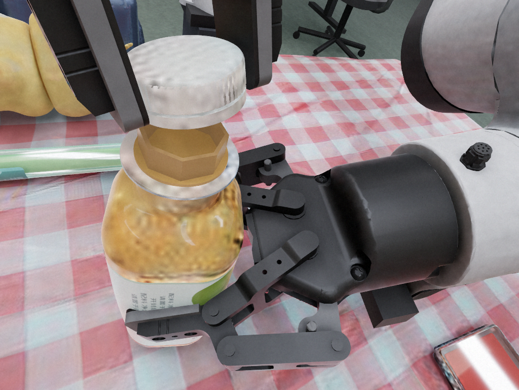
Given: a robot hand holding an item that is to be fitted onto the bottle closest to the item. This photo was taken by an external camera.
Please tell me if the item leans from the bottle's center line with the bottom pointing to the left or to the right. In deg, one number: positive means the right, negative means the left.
13

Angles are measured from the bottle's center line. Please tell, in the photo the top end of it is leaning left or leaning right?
left

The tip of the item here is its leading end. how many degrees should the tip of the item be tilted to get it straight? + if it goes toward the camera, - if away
-6°

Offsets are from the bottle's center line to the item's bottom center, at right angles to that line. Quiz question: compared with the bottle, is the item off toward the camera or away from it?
Away from it

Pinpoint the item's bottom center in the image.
[190, 98]

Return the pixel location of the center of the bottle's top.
[184, 129]

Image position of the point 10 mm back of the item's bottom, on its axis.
[185, 66]

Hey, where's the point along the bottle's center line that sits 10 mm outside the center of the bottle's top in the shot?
[186, 104]

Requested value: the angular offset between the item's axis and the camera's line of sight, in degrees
62 deg

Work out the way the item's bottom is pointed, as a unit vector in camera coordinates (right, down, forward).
[0.00, 0.69, 0.72]

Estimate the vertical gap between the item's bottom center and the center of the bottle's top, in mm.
10 mm

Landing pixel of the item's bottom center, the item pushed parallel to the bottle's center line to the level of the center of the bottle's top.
[188, 123]
